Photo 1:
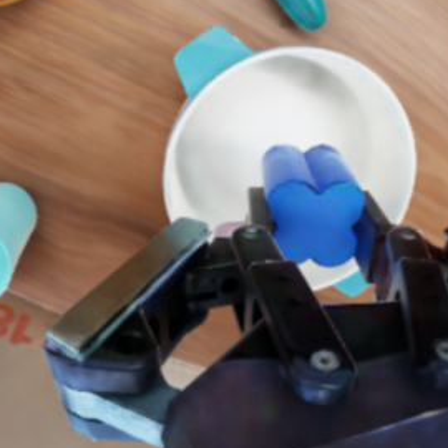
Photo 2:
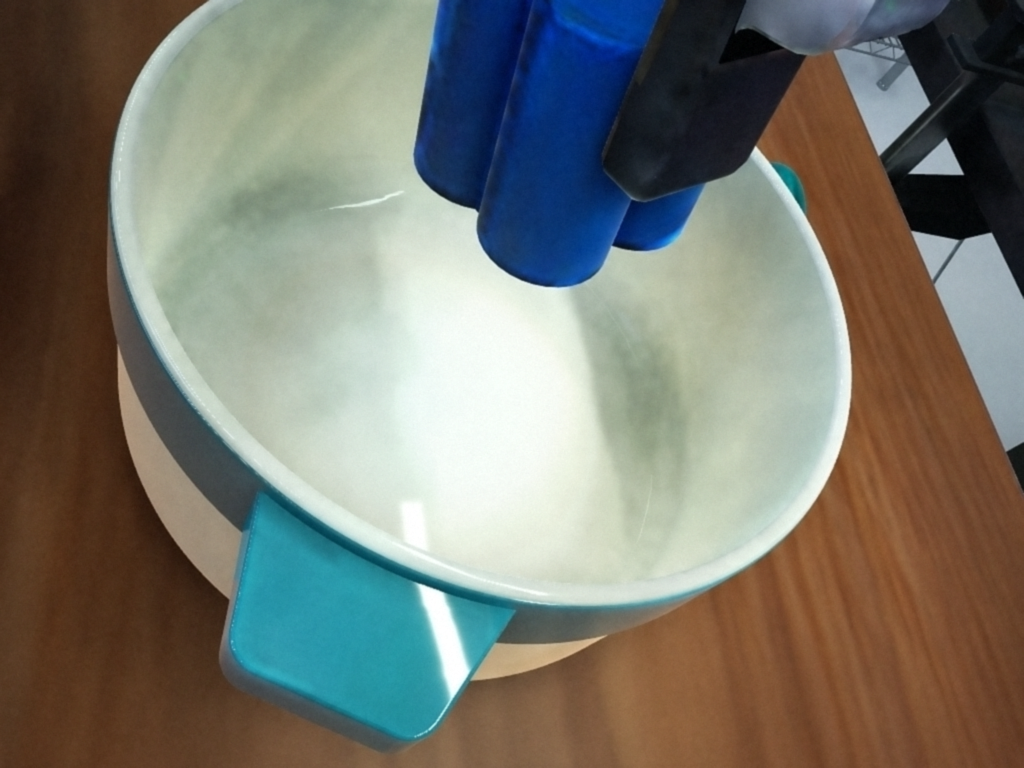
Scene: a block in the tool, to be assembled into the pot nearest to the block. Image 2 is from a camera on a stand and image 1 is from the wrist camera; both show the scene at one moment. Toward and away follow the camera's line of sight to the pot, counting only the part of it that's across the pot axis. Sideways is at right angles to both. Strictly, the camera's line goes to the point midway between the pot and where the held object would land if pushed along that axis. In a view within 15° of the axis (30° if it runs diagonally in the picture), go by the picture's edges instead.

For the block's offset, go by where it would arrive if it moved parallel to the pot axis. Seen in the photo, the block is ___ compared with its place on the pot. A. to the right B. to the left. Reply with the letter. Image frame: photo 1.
B
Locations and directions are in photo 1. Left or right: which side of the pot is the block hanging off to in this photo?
left
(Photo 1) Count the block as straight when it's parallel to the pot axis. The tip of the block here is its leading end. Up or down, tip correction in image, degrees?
Down 5.3°
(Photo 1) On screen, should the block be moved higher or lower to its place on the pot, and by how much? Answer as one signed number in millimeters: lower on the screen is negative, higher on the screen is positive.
-2.5 mm
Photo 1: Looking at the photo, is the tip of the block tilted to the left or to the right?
To the right.
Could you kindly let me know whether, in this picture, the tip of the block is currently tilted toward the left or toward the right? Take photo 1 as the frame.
The tip is tilted toward the right.
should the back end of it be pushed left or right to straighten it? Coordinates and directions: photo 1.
right
